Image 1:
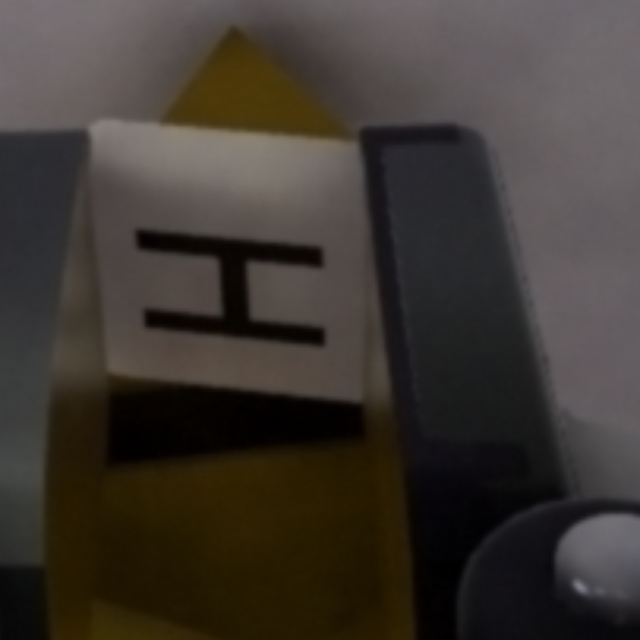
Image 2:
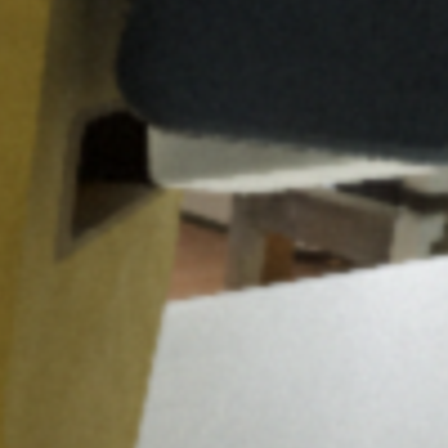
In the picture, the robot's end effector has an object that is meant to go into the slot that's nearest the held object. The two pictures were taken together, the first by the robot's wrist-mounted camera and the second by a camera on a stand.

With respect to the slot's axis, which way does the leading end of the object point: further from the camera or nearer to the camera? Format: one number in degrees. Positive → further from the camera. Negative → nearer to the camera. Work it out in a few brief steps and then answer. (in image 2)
If it were straight, the object would be seen about 80° from end-on
It's seen about 72° from end-on
Its back end leans 80 - 72 = 8° nearer to the camera, so its leading end points further from the camera
Answer: 8
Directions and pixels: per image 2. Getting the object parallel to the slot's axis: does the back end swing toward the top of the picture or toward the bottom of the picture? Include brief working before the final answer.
Leading end at [196, 156]
10 mm back along its center line: [351, 139]
If it were straight, that would be at [353, 166]
The difference has a component of 27.4 px toward the top of the picture
At about 14.41 px/mm, that's 27.4 / 14.41 = 1.9 mm
Its back end leans asin(1.9 / 10) = 11° that way, so its leading end points toward the bottom of the picture
Answer: down
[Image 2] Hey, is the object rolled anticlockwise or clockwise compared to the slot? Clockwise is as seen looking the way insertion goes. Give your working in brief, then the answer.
Across its leading end, its midline runs from [194, 121] to [197, 191]
Matched to the slot, that would run from [192, 121] to [200, 191]
So it's rolled about 11° clockwise
Answer: clockwise
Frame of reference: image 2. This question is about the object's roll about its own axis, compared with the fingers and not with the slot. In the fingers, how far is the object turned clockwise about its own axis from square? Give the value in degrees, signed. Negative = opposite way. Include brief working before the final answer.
Across its leading end, its midline runs from [194, 121] to [197, 191]
Square in the fingers, that would run from [192, 121] to [200, 191]
So it's rolled about 10° clockwise
Answer: 10
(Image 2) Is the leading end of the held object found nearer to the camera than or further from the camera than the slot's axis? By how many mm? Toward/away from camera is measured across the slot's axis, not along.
nearer, 0.2 mm
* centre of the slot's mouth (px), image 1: [253, 412]
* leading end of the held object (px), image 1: [247, 366]
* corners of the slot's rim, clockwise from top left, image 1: [94, 396], [412, 359], [423, 429], [90, 467]
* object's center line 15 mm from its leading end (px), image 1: [238, 201]
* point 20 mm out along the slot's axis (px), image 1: [205, 152]
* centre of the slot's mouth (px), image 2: [128, 158]
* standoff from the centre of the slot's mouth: 4.0 mm
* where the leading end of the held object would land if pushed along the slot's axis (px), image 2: [128, 151]
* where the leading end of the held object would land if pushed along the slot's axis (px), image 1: [256, 416]
